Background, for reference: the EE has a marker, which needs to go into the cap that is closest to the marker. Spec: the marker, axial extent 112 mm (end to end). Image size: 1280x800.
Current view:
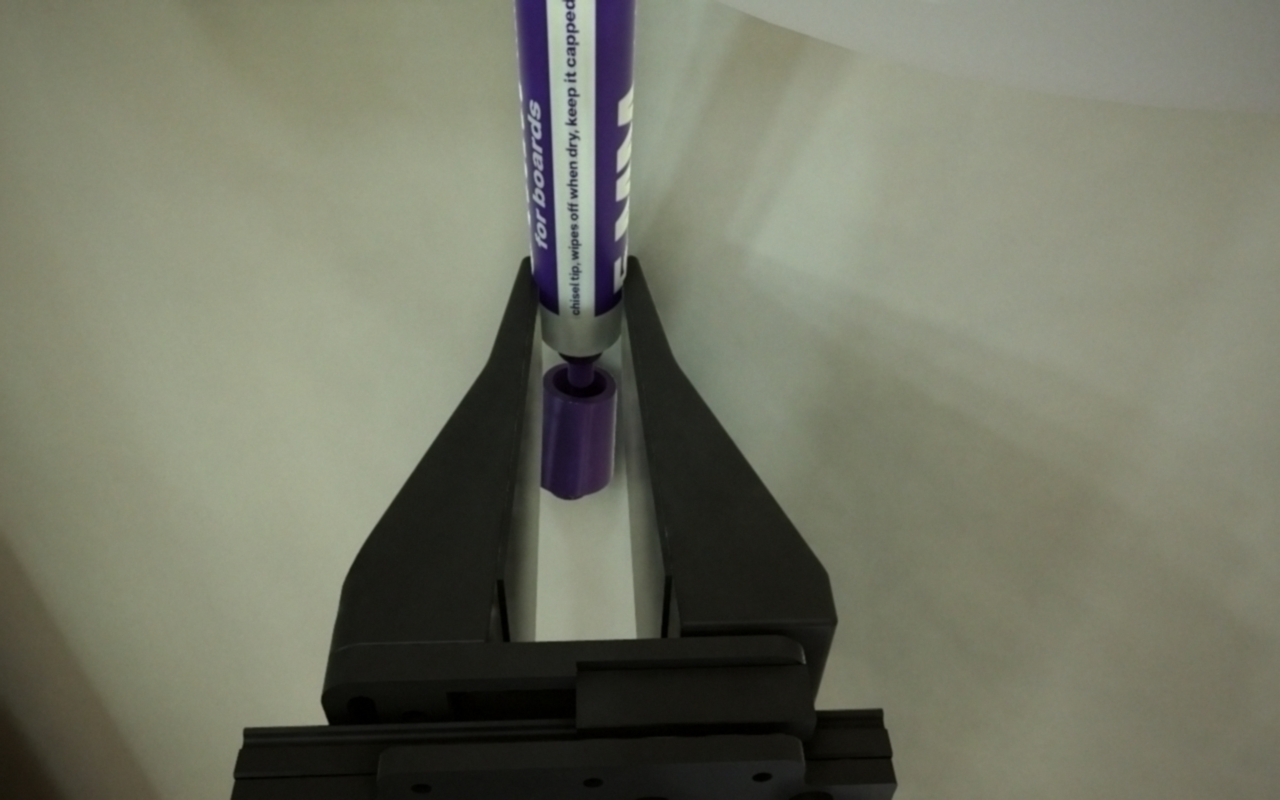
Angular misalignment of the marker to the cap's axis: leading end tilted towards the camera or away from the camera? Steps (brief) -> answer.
If it were straight, the marker would be seen about 56° from end-on
It's seen about 36° from end-on
Its tail end leans 56 - 36 = 20° towards the camera, so its leading end points away from the camera
Answer: Away
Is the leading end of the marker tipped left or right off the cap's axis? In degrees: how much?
Right, 4°
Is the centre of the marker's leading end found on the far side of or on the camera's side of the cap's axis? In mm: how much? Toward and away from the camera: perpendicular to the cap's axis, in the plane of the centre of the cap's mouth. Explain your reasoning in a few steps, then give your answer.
Leading end at (581, 383), cap at (579, 381)
Gap along the axis ≈ 1.2 mm
Pushed straight in, it lands at (580, 388)
Its miss has a component of 6.5 px towards the camera
Scale that way ≈ 2.78 px/mm
Offset = 6.5 / 2.78 = 2.3 mm
Answer: Camera's side, 2.3 mm
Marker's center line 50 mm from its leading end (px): (578, 202)
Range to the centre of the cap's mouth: 21.8 cm
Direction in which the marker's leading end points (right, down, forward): [-0.04, 0.58, 0.82]
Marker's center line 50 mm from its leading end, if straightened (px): (606, 147)
